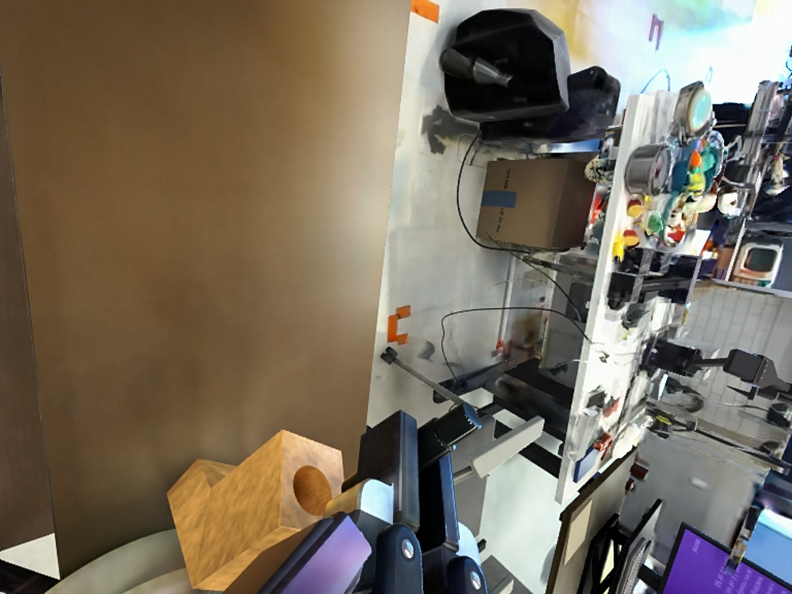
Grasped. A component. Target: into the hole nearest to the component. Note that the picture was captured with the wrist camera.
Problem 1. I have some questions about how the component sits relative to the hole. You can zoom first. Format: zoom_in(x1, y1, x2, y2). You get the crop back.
zoom_in(260, 370, 480, 590)
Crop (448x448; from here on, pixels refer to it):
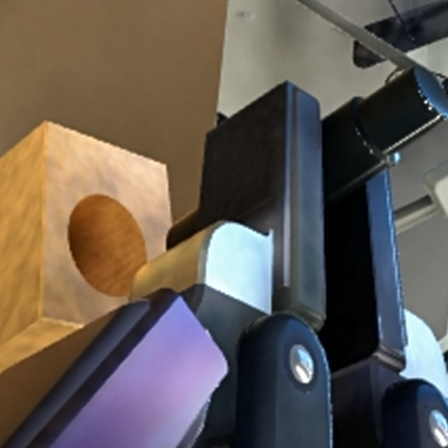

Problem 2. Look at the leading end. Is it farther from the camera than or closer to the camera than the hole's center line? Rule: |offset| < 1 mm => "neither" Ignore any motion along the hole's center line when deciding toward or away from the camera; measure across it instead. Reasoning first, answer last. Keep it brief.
Leading end at (189, 254), hole at (108, 243)
Gap along the axis ≈ 7.3 mm
Pushed straight in, it lands at (162, 274)
Its miss has a component of 33.6 px farther from the camera
Scale that way ≈ 3.99 px/mm
Offset = 33.6 / 3.99 = 8.4 mm
Final answer: Farther

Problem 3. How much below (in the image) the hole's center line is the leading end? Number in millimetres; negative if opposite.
9.6

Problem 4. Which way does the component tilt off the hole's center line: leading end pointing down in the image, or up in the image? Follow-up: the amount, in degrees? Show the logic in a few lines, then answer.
Leading end at (189, 254)
50 mm back along its center line: (402, 111)
If it were straight, that would be at (403, 107)
The difference has a component of 2.2 px down in the image
At about 6.63 px/mm, that's 2.2 / 6.63 = 0.3 mm
Its rear end leans asin(0.3 / 50) = 0° that way
Final answer: 0 degrees

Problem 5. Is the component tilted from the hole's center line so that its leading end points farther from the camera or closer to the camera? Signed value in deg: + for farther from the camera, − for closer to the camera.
2

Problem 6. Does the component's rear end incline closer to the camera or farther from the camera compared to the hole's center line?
Closer
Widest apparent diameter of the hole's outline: 107 px
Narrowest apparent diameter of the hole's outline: 74 px
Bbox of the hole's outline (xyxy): [67, 194, 146, 297]
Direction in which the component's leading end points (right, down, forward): [-0.72, 0.62, 0.31]
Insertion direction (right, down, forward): [-0.72, 0.63, 0.29]
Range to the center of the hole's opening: 15.5 cm
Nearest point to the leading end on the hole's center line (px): (136, 223)
